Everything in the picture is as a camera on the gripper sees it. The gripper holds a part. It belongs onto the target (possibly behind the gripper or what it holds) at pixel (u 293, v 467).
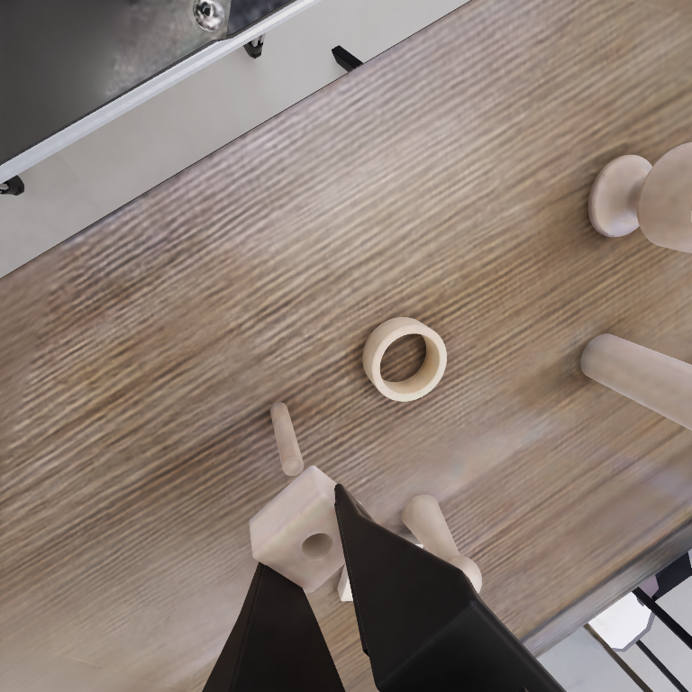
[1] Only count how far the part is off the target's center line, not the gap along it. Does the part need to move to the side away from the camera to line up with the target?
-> No

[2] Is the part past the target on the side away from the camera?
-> Yes

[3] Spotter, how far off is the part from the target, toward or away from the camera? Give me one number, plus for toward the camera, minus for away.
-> -3.4 mm

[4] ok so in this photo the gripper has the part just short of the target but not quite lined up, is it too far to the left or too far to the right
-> too far to the right
